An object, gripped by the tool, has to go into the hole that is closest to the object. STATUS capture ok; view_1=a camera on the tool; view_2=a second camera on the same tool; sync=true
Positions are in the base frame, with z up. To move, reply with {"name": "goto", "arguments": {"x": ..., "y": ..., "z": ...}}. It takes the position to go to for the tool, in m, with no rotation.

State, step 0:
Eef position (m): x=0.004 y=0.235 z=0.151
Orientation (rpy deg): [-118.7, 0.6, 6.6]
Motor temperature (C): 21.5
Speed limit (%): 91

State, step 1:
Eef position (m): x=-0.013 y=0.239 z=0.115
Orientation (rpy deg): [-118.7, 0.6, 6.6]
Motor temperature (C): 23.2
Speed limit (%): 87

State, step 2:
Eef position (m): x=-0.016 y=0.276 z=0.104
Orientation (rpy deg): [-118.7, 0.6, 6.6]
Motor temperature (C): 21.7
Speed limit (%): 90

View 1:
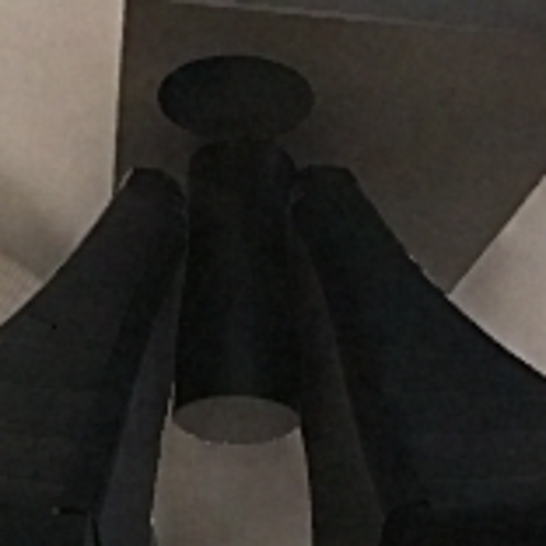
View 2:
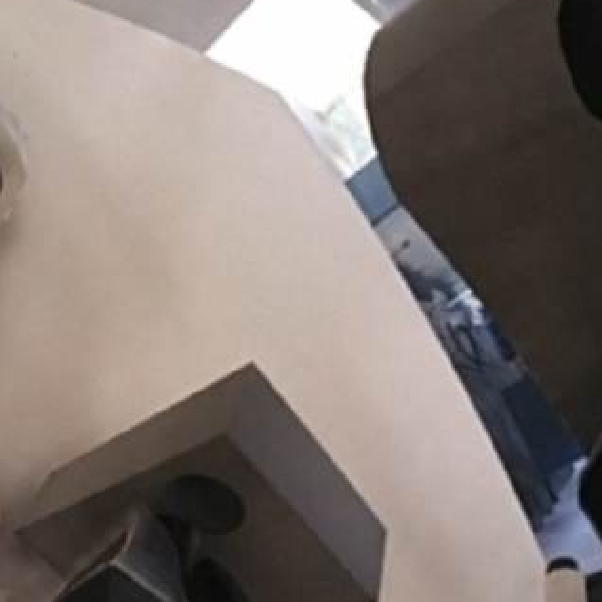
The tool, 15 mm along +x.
{"name": "goto", "arguments": {"x": -0.001, "y": 0.276, "z": 0.104}}
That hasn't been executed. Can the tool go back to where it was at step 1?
{"name": "goto", "arguments": {"x": -0.013, "y": 0.239, "z": 0.115}}
